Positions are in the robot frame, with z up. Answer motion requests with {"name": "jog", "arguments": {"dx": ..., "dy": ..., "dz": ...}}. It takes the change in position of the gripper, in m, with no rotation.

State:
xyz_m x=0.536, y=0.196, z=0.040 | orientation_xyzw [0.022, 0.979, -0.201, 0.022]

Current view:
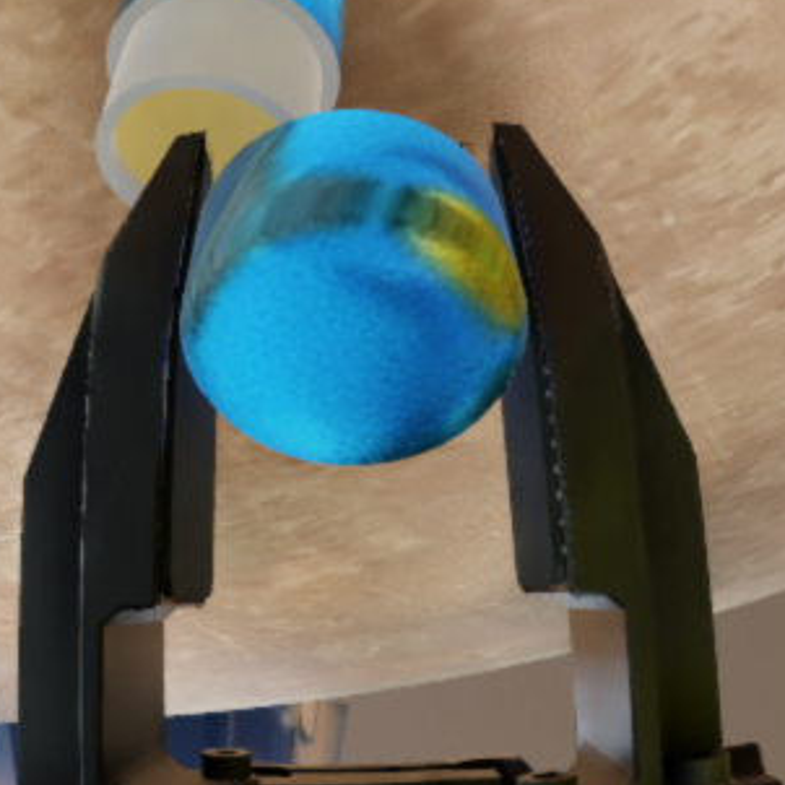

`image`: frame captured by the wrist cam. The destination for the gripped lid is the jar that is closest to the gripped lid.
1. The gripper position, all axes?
x=0.536, y=0.196, z=0.040
